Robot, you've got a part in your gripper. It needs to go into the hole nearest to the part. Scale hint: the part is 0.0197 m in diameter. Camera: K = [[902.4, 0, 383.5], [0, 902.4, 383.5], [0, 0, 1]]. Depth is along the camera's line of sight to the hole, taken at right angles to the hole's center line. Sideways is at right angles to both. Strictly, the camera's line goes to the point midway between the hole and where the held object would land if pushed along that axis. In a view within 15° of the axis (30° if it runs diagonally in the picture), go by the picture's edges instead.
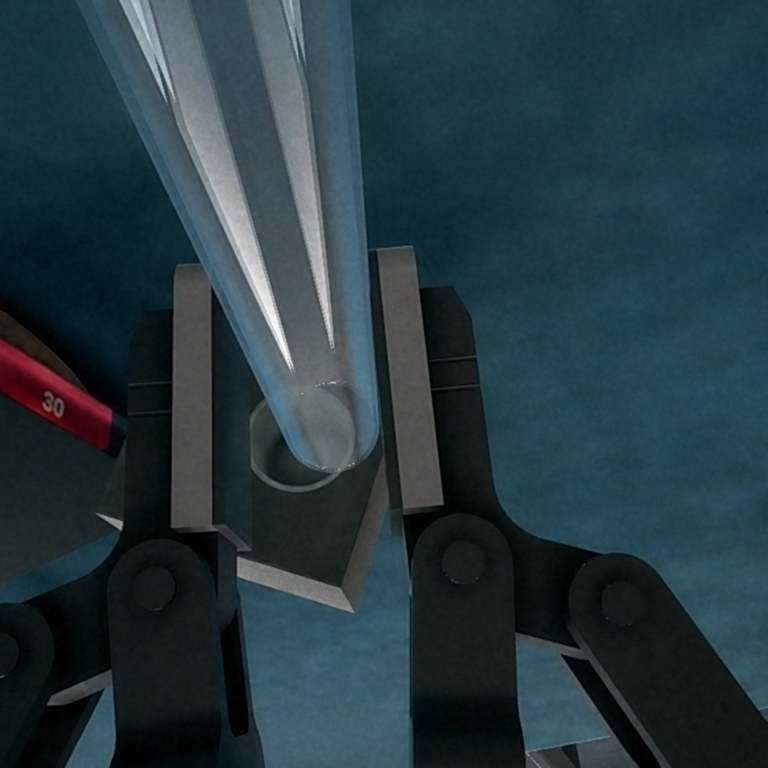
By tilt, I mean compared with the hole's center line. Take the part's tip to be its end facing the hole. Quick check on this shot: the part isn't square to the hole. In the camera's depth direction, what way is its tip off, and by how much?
Away from the camera, 3.7°

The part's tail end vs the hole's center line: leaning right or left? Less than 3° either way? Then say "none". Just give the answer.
none

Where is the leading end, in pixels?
[332, 426]

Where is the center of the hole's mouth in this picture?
[299, 437]

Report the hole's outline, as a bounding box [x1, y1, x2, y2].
[249, 390, 349, 486]

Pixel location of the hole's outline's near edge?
[315, 483]

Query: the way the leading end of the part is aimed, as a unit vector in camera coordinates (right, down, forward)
[0.01, 0.30, 0.95]

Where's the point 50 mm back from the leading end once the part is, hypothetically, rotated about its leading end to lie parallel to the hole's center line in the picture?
[302, 326]

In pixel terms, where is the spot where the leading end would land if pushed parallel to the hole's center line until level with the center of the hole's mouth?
[332, 429]

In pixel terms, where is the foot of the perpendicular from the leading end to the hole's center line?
[298, 435]
